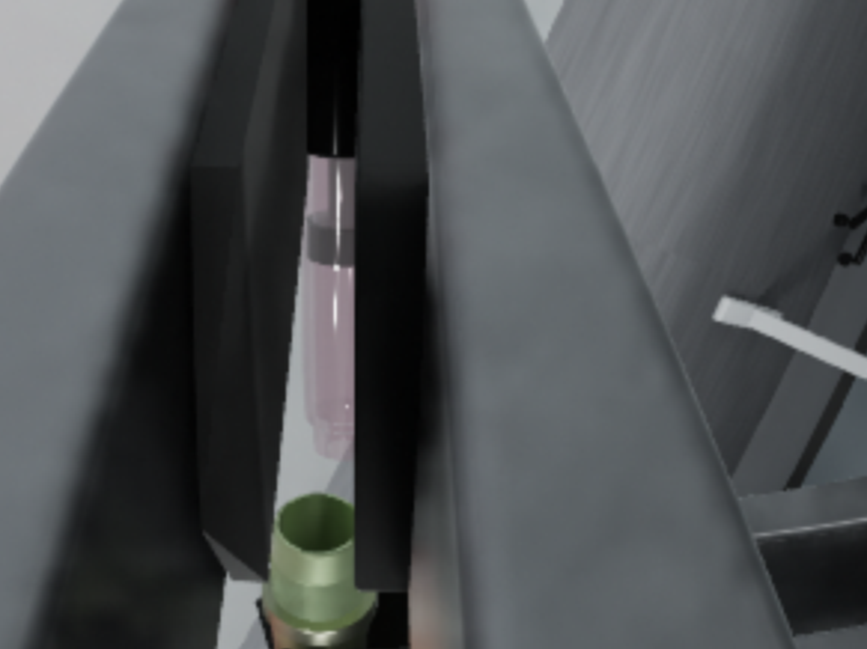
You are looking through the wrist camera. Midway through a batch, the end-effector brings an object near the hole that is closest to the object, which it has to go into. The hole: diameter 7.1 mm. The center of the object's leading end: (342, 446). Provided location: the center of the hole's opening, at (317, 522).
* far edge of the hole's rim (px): (318, 494)
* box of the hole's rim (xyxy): [278, 495, 357, 551]
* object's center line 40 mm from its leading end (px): (344, 29)
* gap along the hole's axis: 3.5 mm
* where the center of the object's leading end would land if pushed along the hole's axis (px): (342, 471)
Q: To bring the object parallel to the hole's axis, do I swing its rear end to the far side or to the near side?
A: near side
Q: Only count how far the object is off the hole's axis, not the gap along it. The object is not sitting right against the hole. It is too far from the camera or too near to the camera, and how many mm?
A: Too far from the camera, by 6.8 mm.
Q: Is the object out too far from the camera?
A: Yes
